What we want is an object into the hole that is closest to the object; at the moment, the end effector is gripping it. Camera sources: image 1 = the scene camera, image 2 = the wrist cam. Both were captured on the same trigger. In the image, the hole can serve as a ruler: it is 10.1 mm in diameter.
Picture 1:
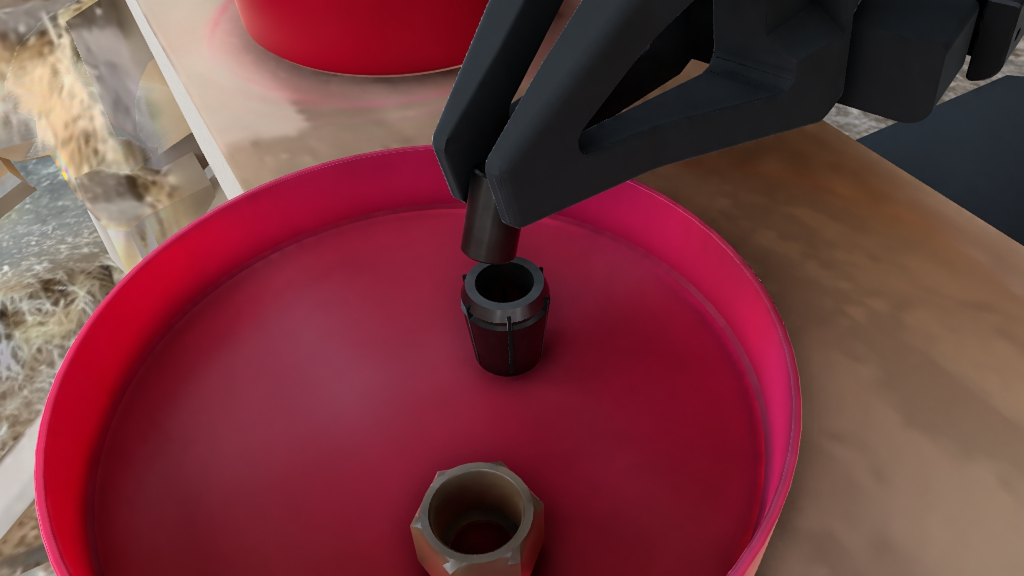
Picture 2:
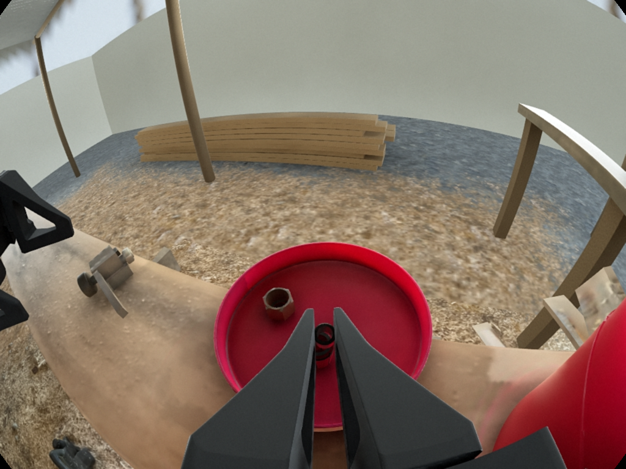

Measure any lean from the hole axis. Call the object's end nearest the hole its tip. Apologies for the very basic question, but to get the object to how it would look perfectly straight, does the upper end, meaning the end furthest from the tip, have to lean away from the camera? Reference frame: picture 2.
Yes
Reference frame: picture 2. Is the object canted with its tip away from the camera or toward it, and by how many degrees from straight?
Tip away from the camera, 20°
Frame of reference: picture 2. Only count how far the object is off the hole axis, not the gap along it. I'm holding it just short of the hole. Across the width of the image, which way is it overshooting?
To the right.
